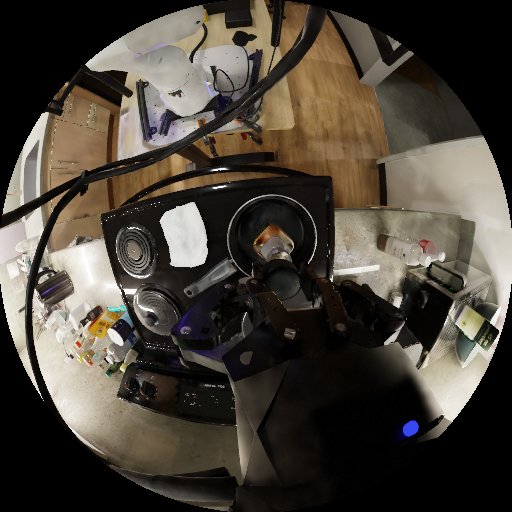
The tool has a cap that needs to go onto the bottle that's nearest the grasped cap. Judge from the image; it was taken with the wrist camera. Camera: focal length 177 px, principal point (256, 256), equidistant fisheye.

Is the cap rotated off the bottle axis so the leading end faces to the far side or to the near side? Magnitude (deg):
near side, 5°
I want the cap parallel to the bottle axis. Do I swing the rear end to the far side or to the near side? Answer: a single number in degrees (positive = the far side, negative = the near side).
-5
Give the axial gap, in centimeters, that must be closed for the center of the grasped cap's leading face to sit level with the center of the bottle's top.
Unclear from this far: probably 6.3 to 8.8 cm. A closer look would settle it.
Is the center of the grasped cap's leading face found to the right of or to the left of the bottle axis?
left
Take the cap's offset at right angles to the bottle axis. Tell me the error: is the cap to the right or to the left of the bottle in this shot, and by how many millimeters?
To the left, 5 millimeters
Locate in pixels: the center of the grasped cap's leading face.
(279, 275)
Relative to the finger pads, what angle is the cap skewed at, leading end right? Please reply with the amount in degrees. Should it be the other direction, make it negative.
2
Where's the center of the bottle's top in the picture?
(280, 262)
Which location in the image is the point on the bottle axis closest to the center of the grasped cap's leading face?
(287, 284)
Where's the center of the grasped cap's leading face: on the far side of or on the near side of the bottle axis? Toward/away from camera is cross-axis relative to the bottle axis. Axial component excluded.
near side
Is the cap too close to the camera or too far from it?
Too close
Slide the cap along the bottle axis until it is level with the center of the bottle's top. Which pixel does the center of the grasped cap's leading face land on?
(273, 255)
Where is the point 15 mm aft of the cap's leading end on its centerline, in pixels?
(281, 283)
